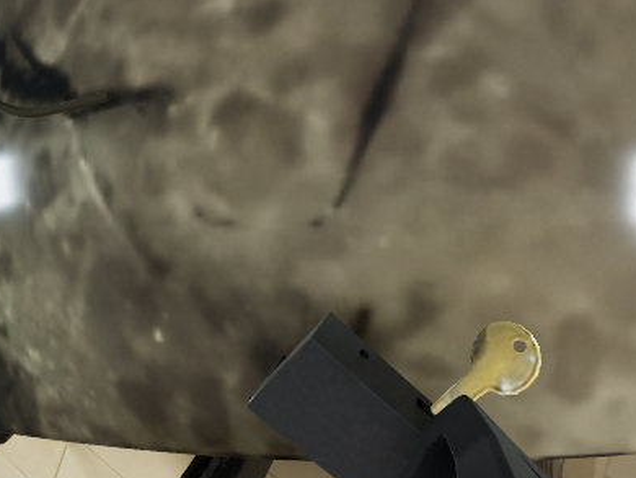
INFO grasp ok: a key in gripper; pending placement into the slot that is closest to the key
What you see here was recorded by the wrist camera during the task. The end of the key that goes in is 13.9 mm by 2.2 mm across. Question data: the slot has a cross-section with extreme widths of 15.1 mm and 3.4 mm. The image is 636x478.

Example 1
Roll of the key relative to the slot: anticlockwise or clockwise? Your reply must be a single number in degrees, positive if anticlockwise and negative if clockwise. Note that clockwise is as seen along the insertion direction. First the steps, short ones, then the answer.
Across its leading end, its midline runs from (429, 407) to (445, 426)
Matched to the slot, that would run from (428, 409) to (446, 424)
So it's rolled about 19° clockwise
Final answer: -19
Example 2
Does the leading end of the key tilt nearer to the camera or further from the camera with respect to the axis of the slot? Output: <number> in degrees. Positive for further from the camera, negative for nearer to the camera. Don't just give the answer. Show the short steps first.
If it were straight, the key would be seen about 56° from end-on
It's seen about 65° from end-on
Its back end leans 65 - 56 = 9° further from the camera, so its leading end points nearer to the camera
Final answer: -9
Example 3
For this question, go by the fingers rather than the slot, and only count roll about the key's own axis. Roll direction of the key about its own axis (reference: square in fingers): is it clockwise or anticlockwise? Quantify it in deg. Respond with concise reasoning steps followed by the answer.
Across its leading end, its midline runs from (429, 407) to (445, 426)
Square in the fingers, that would run from (428, 410) to (446, 423)
So it's rolled about 26° clockwise
Final answer: 26° clockwise
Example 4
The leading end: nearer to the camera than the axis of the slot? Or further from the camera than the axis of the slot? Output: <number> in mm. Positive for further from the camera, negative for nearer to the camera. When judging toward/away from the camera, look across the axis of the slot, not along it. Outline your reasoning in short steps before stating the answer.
Leading end at (437, 417), slot at (435, 416)
Gap along the axis ≈ 4.0 mm
Pushed straight in, it lands at (427, 423)
Its miss has a component of 10.4 px nearer to the camera
Scale that way ≈ 2.03 px/mm
Offset = 10.4 / 2.03 = 5.1 mm
Final answer: -5.1
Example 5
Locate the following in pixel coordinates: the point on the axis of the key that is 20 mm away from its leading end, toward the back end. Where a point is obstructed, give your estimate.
(489, 371)
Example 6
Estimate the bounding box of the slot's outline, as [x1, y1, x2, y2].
[415, 396, 454, 436]
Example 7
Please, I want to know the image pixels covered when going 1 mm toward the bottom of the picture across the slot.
3.5
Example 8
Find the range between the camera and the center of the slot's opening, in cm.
14.4 cm
